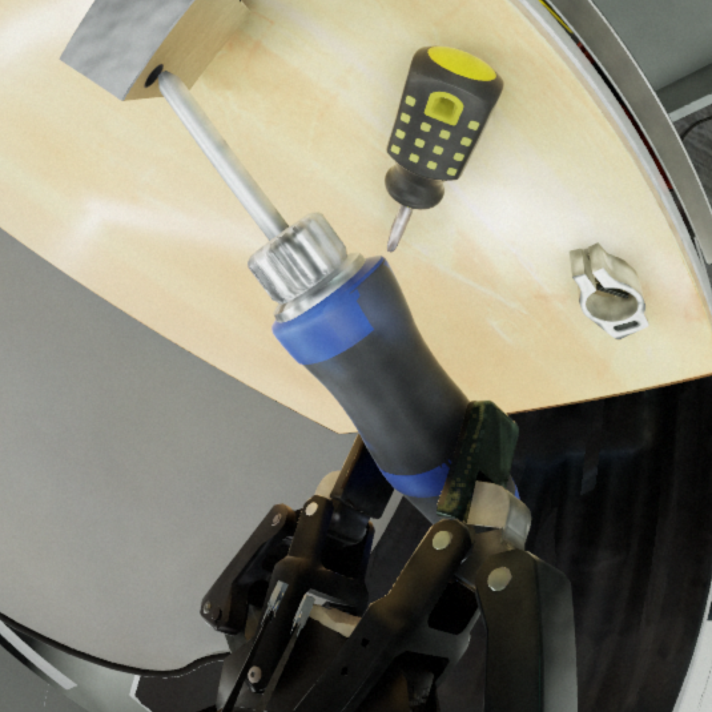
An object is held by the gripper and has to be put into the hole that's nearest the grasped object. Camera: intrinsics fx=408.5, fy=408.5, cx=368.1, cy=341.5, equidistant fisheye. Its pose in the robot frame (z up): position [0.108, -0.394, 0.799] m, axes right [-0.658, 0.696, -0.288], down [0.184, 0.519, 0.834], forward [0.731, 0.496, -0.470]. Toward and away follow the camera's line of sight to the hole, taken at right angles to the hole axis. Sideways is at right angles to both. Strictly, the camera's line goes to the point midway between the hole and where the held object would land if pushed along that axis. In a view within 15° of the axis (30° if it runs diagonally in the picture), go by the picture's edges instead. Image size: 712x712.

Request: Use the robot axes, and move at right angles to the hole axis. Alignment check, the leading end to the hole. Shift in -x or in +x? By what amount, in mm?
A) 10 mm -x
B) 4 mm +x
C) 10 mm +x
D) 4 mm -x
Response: B
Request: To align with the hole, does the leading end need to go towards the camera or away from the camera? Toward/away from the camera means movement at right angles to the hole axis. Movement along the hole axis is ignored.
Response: away
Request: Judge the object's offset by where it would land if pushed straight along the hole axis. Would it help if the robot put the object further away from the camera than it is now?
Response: Yes
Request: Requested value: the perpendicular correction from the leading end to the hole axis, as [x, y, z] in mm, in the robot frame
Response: [3.8, 0.2, -1.3]
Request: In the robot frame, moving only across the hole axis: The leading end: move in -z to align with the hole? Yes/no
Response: yes
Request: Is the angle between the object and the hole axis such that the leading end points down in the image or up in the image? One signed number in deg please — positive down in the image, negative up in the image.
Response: -17.3
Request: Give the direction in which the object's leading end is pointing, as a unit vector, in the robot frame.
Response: [-0.03, -0.94, -0.33]
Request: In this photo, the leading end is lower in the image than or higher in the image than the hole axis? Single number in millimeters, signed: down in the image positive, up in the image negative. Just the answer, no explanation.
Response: -2
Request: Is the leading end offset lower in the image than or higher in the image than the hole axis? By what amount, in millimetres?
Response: higher, 2 mm
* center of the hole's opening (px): (153,75)
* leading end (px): (162,74)
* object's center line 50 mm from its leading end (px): (259,215)
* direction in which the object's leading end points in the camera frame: [-0.54, -0.77, -0.33]
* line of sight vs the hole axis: 70.7°
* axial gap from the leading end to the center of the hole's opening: 3 mm
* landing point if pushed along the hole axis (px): (154,68)
